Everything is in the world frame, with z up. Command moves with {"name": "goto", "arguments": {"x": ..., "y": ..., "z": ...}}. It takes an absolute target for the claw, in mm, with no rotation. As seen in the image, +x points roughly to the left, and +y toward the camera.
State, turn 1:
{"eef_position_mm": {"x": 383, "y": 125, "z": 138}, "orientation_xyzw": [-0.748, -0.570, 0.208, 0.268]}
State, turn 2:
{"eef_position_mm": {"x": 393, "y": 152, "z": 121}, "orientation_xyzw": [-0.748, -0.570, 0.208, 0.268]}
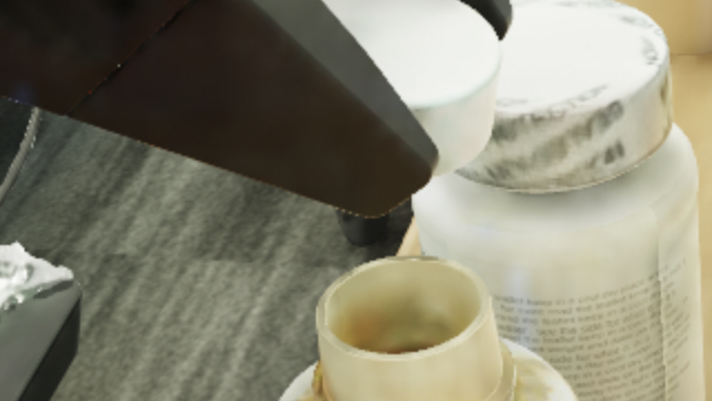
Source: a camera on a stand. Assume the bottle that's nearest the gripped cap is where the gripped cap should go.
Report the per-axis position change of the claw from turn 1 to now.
{"x": 10, "y": 27, "z": -17}
